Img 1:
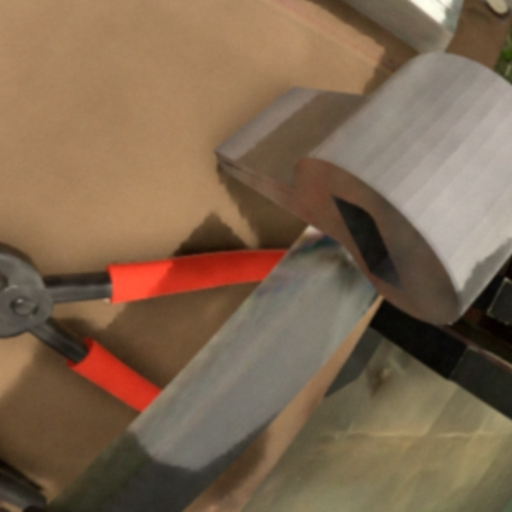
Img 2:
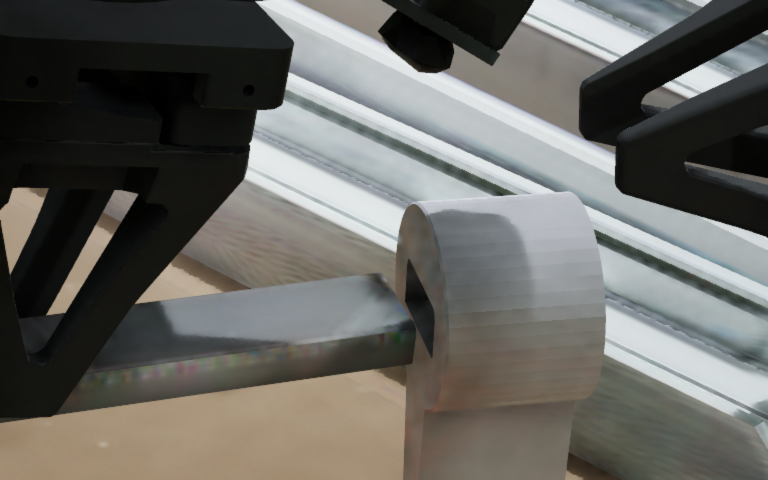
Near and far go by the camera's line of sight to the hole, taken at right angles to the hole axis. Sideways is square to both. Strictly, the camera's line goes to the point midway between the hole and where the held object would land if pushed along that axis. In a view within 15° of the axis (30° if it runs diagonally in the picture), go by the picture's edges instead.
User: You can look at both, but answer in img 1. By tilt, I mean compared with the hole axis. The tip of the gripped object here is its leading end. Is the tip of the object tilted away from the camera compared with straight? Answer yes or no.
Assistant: no

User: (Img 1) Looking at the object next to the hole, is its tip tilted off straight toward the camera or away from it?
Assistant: Its tip is tilted off toward the camera.

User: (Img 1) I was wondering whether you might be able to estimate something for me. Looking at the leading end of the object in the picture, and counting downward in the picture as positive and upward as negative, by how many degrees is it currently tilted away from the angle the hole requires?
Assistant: -8°

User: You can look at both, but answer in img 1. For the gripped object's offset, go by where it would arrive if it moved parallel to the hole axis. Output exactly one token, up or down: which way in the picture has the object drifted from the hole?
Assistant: up

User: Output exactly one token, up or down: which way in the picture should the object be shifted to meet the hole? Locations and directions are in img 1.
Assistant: down

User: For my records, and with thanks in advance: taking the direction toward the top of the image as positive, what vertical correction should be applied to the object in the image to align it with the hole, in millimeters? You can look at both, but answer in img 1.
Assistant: -0.7 mm

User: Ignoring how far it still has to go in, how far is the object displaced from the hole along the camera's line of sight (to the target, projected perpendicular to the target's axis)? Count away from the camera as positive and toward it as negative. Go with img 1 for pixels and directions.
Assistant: +1.6 mm

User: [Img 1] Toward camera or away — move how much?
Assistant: 1.6 mm toward the camera.

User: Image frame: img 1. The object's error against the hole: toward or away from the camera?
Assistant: Away
